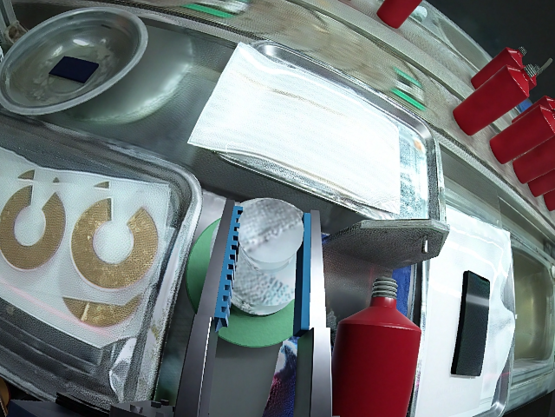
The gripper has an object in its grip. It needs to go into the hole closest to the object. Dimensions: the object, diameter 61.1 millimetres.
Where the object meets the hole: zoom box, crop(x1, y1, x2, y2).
crop(170, 160, 420, 410)
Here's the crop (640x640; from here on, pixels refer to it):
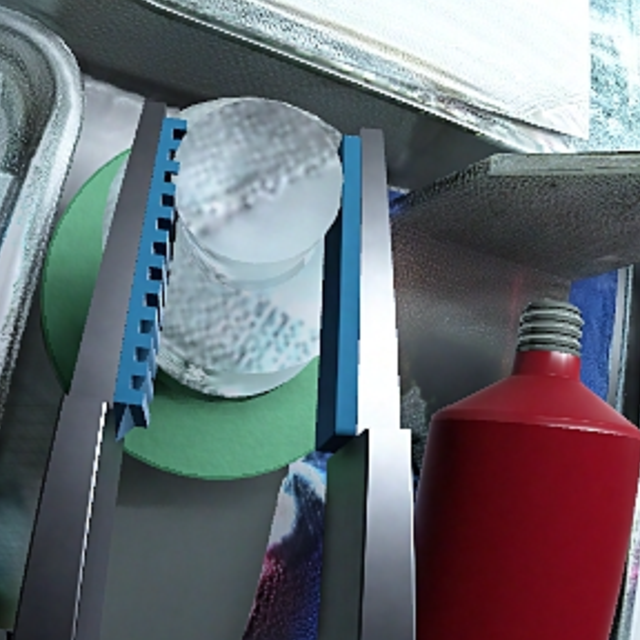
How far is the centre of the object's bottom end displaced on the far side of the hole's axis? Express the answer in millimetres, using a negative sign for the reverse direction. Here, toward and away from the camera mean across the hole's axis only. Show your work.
Leading end at (232,295), hole at (224,299)
Gap along the axis ≈ 9.3 mm
Pushed straight in, it lands at (224,298)
Its miss has a component of 0.2 px to the near side
Scale that way ≈ 3.06 px/mm
Offset = 0.2 / 3.06 = 0.1 mm
Answer: -0.1
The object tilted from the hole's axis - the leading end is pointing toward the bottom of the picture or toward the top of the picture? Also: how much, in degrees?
8 degrees down
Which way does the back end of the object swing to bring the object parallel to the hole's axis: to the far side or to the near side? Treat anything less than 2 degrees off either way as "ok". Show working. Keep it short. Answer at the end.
Leading end at (232,295)
50 mm back along its center line: (239,260)
If it were straight, that would be at (289,270)
The difference has a component of 39.0 px to the near side
At about 4.0 px/mm, that's 39.0 / 4.0 = 9.8 mm
Its back end leans asin(9.8 / 50) = 11° that way, so its leading end points to the far side
Answer: Far side
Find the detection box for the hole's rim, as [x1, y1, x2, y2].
[120, 198, 322, 403]
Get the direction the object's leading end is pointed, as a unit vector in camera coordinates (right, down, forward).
[-0.09, 0.39, 0.91]
